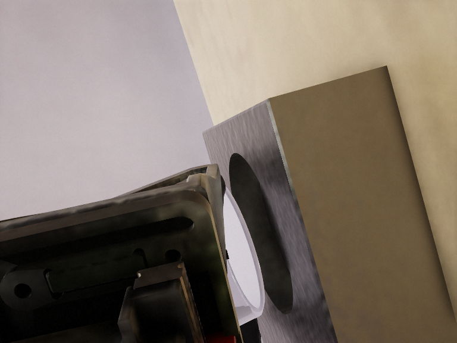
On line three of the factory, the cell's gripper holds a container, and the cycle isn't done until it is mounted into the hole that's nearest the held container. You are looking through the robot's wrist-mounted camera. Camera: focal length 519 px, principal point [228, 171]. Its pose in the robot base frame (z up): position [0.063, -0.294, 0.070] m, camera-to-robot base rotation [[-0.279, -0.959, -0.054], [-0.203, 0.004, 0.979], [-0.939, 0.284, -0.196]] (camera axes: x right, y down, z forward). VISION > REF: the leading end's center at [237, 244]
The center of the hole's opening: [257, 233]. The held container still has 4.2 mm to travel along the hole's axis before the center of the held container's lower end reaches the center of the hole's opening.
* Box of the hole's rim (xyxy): [229, 152, 292, 314]
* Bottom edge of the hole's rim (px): [285, 314]
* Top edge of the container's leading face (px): [214, 177]
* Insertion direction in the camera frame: [0.94, -0.28, 0.20]
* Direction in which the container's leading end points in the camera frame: [0.93, -0.29, 0.23]
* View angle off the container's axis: 78°
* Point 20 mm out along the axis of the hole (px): [201, 251]
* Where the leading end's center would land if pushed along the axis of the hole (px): [248, 241]
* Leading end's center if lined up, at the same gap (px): [246, 236]
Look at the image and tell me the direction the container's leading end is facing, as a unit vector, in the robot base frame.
[0.00, 0.03, -1.00]
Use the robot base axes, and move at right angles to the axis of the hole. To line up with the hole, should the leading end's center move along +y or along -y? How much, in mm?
-y, 19.7 mm
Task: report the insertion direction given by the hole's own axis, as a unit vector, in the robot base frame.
[0.00, 0.00, -1.00]
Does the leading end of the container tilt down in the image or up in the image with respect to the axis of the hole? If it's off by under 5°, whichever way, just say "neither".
neither
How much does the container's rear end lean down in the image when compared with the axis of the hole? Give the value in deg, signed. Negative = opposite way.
1
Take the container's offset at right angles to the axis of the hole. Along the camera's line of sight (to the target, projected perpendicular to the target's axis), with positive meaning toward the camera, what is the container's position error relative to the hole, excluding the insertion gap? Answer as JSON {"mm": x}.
{"mm": -20.4}
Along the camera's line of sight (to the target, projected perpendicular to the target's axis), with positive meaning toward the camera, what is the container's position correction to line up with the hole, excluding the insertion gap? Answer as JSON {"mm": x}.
{"mm": 20.4}
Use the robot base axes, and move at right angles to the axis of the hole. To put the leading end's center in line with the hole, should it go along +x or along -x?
+x
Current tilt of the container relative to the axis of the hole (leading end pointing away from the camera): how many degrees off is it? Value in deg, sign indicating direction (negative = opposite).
2
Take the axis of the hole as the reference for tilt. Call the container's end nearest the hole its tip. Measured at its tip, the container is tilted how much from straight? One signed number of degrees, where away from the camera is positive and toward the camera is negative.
+2°
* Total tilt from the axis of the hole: 2°
